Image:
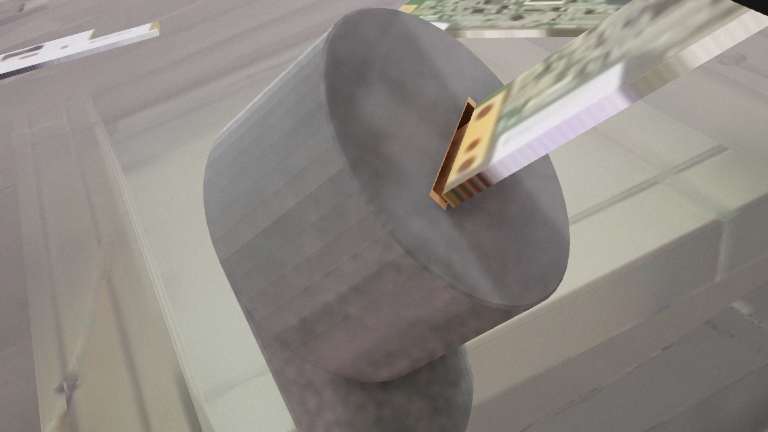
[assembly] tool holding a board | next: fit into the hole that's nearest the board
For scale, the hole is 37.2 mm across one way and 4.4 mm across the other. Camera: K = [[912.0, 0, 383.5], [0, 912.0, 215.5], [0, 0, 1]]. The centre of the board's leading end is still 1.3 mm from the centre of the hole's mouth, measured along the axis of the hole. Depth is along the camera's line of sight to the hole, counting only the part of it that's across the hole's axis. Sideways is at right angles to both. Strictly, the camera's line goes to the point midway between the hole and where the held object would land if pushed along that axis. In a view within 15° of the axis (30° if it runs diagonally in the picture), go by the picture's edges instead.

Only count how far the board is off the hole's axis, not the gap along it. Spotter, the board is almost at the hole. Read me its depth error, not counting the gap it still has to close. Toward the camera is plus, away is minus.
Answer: +0.9 mm
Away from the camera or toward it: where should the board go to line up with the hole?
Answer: Away from it
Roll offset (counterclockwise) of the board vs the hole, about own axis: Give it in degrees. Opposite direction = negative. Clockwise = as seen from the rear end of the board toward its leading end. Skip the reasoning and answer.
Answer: 1.1
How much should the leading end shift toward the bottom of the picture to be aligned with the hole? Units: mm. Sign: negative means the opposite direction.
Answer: -1.6
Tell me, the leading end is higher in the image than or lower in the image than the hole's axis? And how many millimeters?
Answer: lower, 1.6 mm
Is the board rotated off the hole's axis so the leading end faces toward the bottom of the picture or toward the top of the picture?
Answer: up
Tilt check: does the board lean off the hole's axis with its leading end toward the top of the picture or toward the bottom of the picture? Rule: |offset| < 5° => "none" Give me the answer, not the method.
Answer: none
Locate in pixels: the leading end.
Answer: [464, 153]
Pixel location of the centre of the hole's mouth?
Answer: [457, 149]
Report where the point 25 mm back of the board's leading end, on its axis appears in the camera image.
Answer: [552, 98]
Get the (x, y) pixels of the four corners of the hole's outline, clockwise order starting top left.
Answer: [467, 101], [480, 113], [446, 203], [432, 189]
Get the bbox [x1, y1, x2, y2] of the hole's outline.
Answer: [432, 101, 480, 203]
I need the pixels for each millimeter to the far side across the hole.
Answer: 2.2
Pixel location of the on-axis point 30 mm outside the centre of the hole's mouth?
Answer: [558, 77]
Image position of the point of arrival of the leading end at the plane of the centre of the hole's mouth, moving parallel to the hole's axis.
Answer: [460, 156]
